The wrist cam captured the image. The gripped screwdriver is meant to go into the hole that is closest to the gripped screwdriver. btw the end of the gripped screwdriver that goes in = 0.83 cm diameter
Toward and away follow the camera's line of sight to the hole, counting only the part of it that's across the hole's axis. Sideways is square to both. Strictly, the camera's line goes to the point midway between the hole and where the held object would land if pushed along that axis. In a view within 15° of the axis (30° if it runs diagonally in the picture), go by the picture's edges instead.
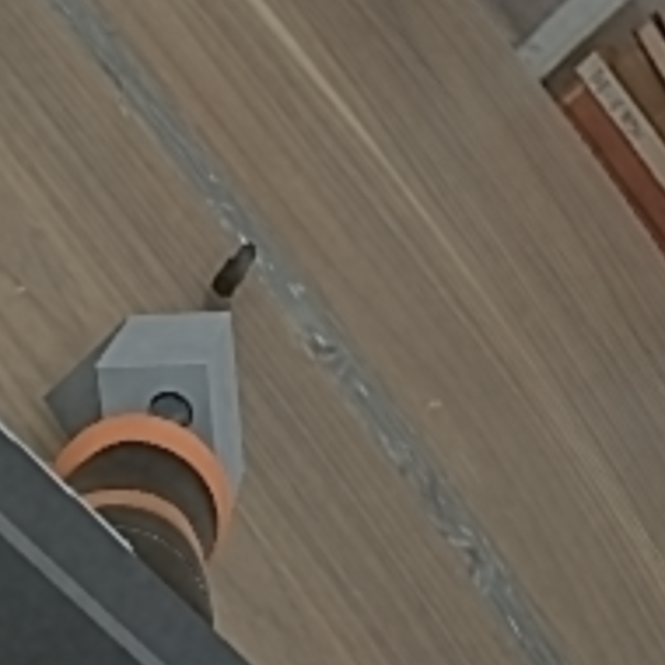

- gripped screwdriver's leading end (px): [170, 414]
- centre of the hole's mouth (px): [170, 412]
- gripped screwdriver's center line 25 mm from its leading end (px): [156, 454]
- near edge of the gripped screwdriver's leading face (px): [178, 397]
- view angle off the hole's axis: 24.3 degrees
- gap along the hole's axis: 0.0011 m
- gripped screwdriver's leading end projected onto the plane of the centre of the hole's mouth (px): [171, 412]
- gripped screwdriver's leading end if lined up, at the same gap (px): [169, 414]
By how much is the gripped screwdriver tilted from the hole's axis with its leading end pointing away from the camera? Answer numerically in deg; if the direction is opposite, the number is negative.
+5.5
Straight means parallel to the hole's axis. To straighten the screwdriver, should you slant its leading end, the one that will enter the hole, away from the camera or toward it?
toward
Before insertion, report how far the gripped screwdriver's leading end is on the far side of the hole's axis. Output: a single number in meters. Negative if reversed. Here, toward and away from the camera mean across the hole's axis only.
-0.0001
